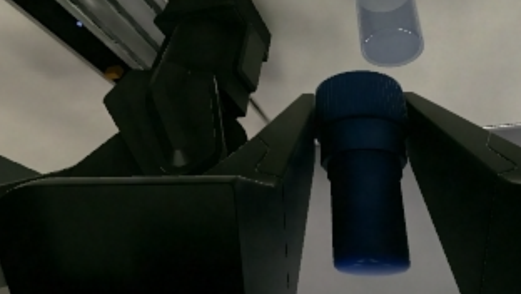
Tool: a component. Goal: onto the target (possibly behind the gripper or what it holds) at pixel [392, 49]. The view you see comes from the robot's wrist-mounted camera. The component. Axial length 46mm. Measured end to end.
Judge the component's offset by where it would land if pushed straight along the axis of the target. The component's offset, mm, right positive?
-12.3 mm
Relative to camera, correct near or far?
Near
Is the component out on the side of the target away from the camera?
Yes
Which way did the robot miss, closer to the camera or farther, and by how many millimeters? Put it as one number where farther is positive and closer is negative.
+6.9 mm
